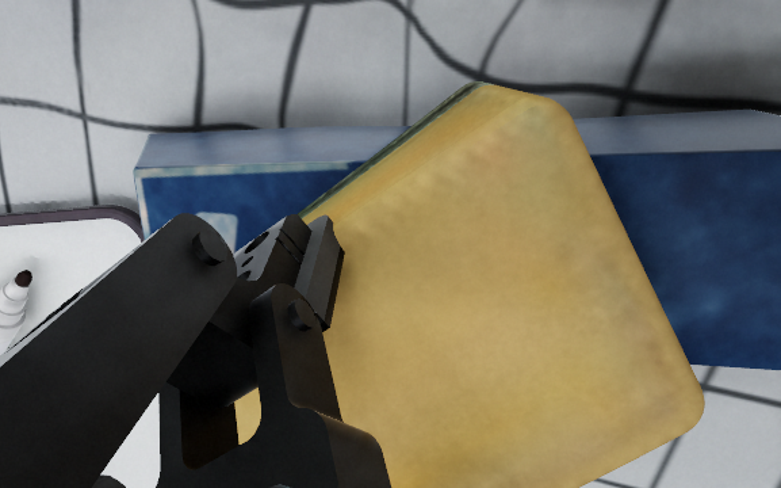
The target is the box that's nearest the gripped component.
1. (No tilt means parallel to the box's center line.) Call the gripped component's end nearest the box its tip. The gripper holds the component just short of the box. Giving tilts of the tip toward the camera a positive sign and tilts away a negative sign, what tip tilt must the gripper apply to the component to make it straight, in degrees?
+6°
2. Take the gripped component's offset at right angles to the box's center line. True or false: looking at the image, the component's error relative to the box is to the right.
False
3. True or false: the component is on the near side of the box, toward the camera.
False
